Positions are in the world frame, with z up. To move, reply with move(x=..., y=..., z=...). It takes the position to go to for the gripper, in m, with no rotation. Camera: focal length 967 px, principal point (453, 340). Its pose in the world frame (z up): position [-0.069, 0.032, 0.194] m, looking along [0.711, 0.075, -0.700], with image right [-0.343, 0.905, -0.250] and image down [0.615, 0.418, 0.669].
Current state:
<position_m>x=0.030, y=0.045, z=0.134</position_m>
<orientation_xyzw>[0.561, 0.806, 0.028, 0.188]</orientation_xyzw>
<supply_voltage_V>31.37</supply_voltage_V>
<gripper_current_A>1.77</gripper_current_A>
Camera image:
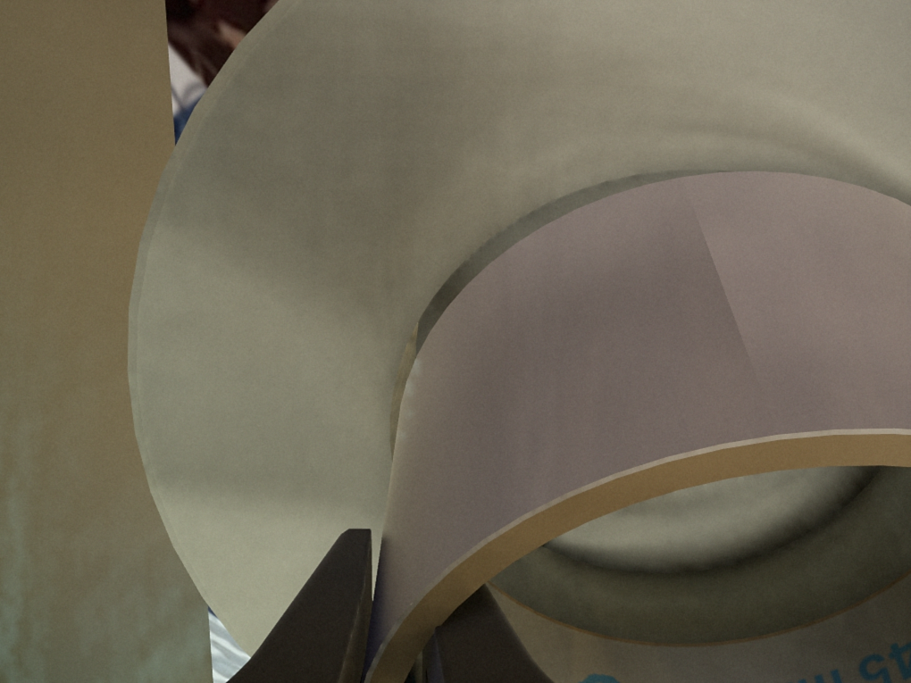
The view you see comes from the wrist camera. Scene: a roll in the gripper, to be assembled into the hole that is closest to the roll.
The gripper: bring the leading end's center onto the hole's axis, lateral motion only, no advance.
move(x=0.036, y=0.045, z=0.136)
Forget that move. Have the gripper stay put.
move(x=0.030, y=0.045, z=0.134)
